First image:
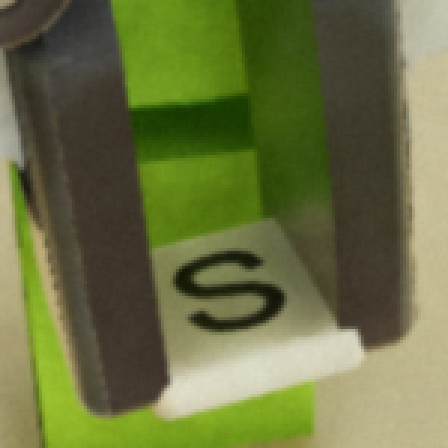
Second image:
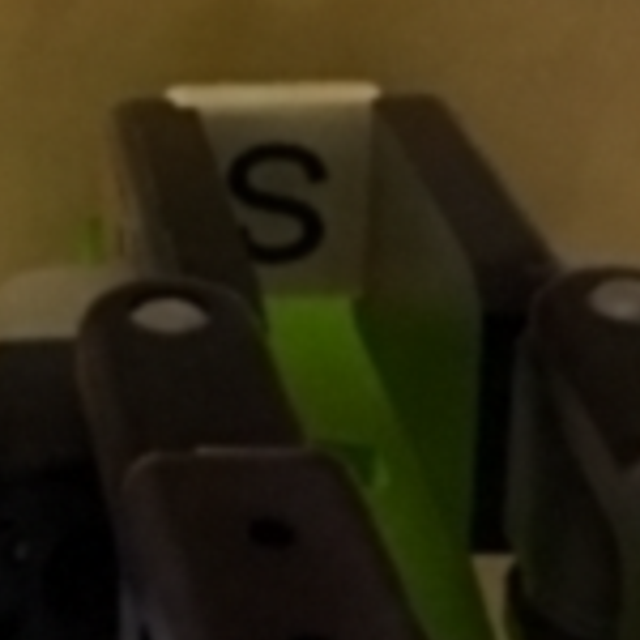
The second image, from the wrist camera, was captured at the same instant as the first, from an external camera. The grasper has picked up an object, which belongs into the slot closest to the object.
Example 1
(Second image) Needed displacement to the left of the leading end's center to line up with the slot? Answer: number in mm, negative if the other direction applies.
-2.0

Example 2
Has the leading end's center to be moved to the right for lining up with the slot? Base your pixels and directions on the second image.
Yes

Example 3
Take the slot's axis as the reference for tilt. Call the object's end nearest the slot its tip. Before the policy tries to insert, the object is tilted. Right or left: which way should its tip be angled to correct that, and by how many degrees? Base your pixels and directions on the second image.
Left, 5 degrees

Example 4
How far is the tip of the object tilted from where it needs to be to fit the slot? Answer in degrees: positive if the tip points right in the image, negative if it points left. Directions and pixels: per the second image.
+5°

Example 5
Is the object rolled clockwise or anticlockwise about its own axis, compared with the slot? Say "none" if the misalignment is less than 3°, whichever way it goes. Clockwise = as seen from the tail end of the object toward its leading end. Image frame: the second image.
Anticlockwise

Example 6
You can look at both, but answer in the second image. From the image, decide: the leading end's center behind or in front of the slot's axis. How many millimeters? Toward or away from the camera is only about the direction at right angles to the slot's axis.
6.1 mm behind

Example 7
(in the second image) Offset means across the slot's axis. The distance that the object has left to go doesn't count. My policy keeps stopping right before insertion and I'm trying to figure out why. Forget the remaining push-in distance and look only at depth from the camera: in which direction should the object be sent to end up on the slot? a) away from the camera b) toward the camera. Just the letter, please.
b

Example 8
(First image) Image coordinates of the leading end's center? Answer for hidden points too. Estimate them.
(202, 252)

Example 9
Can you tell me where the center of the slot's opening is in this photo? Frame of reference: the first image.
(167, 131)

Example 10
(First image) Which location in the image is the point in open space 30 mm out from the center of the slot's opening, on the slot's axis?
(227, 308)

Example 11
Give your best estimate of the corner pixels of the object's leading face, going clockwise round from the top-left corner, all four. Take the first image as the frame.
(101, 258), (294, 206), (299, 247), (110, 298)

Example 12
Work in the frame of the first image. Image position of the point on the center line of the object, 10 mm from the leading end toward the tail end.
(231, 314)

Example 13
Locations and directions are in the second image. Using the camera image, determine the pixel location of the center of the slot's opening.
(265, 455)

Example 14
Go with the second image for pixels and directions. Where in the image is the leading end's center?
(266, 290)

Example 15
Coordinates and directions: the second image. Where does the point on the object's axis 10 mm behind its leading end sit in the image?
(272, 186)

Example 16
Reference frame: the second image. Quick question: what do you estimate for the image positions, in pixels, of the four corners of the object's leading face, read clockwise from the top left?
(156, 280), (366, 275), (379, 301), (163, 306)

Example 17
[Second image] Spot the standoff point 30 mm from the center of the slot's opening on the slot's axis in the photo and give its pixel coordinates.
(312, 139)

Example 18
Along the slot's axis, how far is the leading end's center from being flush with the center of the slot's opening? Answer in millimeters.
12.5 mm

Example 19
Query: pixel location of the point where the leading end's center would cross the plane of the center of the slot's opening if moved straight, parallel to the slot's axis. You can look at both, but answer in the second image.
(248, 414)

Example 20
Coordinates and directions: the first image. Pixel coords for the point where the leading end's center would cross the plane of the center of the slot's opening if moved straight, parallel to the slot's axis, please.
(179, 185)

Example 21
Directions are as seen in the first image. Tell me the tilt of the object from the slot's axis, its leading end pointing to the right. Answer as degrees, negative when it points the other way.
-4

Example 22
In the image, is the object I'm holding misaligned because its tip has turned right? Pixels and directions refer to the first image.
No
